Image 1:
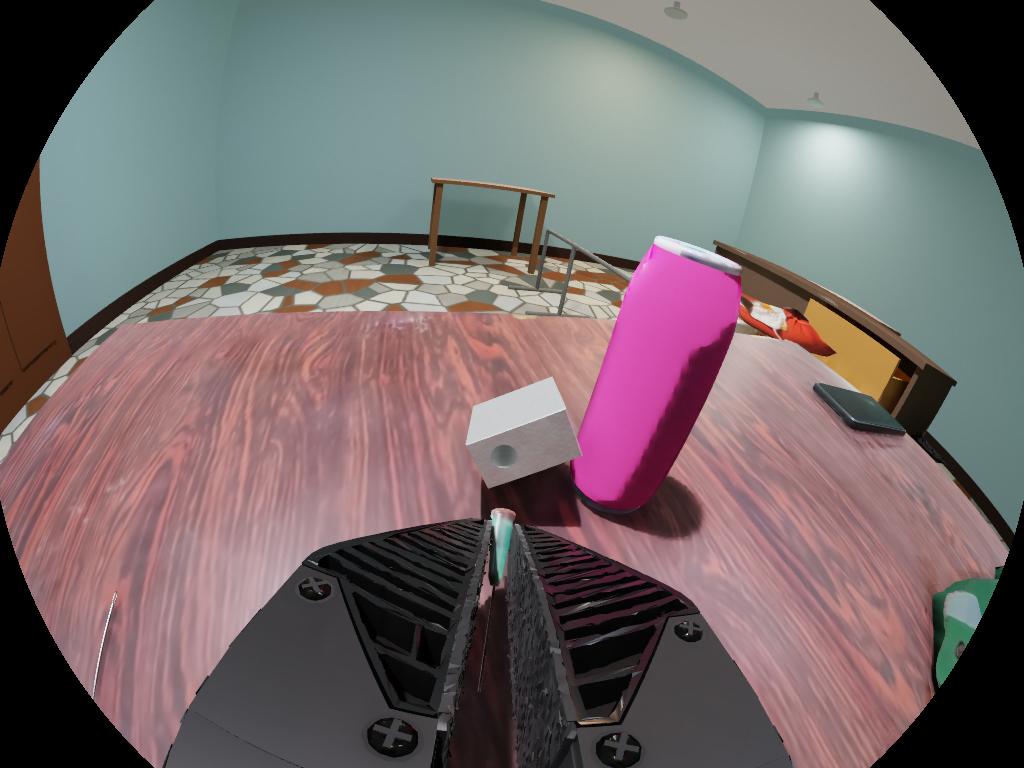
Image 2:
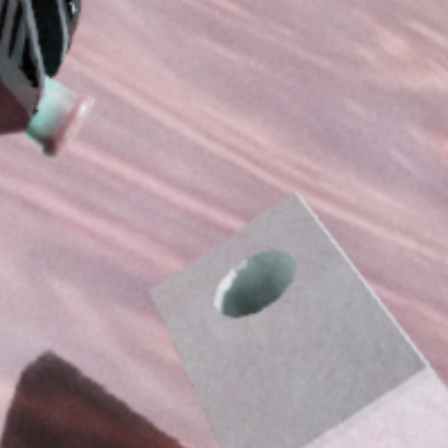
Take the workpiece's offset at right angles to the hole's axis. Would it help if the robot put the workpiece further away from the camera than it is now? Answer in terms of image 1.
No
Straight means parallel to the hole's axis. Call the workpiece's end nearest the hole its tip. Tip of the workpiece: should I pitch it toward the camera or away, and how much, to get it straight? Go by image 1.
Away, 25°
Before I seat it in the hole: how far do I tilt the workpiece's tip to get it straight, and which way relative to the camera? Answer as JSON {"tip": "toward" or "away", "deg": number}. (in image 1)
{"tip": "away", "deg": 25}
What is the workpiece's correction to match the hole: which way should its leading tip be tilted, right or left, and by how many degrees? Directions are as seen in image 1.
Left, 7 degrees
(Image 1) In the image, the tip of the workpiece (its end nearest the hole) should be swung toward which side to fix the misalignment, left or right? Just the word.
left
